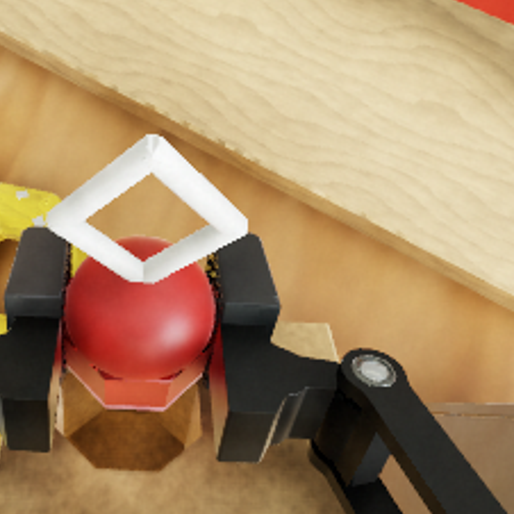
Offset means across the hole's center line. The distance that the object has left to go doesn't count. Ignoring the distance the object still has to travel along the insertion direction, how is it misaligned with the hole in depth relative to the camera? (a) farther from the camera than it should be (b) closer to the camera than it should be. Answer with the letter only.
a
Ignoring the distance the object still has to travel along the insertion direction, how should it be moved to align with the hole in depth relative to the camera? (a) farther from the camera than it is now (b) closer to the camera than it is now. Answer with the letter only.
b
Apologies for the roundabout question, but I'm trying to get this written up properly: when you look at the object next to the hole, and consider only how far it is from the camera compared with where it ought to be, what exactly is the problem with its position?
It's too far from the camera
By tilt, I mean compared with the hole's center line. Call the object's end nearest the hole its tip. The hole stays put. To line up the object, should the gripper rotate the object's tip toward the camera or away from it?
Rotate the tip 16° toward the camera.
